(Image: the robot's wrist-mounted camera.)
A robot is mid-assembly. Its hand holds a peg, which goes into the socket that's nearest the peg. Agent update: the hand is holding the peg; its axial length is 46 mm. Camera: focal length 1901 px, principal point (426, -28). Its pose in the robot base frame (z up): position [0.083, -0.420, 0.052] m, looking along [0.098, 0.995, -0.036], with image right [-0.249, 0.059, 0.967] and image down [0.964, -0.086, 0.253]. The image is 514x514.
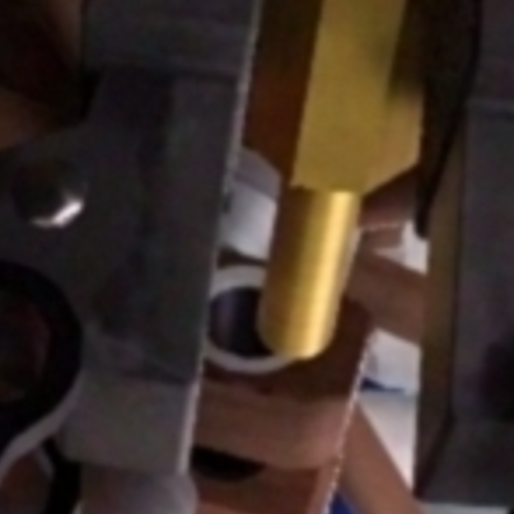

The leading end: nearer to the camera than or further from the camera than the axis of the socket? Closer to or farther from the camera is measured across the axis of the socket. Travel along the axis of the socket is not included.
nearer
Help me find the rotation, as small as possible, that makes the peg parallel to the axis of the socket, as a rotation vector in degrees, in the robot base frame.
[1, -1, -1]
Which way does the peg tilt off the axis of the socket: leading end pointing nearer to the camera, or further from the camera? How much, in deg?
2 degrees further
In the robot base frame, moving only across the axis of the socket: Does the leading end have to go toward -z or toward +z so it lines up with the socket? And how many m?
0.0035 m -z
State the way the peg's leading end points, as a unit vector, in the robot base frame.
[0.81, 0.59, 0.00]
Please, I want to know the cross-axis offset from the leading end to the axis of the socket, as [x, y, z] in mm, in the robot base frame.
[-1.5, 2.4, -3.5]
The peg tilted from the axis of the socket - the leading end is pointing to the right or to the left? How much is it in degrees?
1 degree left
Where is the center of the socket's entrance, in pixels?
(249, 319)
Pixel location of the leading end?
(293, 334)
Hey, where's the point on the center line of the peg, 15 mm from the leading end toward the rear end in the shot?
(321, 184)
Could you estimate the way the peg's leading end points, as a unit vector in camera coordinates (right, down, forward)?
[-0.16, 0.73, 0.67]
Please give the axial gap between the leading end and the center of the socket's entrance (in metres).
0.0032
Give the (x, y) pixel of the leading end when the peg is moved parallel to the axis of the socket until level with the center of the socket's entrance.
(288, 364)
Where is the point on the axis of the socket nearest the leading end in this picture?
(253, 289)
